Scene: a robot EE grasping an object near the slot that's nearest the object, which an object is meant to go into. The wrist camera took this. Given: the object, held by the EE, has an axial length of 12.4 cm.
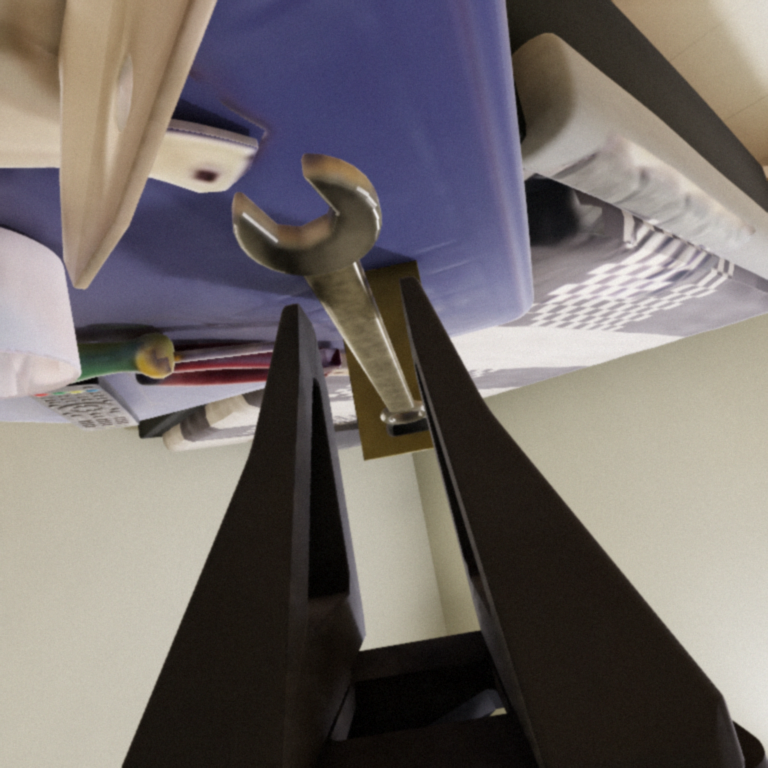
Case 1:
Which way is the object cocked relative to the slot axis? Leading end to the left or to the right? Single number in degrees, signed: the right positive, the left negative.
4
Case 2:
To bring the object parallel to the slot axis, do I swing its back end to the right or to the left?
right
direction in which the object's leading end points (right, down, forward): [0.18, 0.34, 0.92]
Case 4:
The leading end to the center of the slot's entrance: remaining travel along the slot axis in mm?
Can't tell exactly from nearly end-on: about 22 to 44 mm. A side view would settle it.
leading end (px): [408, 419]
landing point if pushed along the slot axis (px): [412, 424]
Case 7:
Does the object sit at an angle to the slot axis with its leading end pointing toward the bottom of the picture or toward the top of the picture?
down
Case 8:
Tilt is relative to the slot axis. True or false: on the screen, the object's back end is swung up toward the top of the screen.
True
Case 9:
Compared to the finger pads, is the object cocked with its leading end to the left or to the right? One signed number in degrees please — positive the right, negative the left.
4
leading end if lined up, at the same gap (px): [408, 419]
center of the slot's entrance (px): [412, 424]
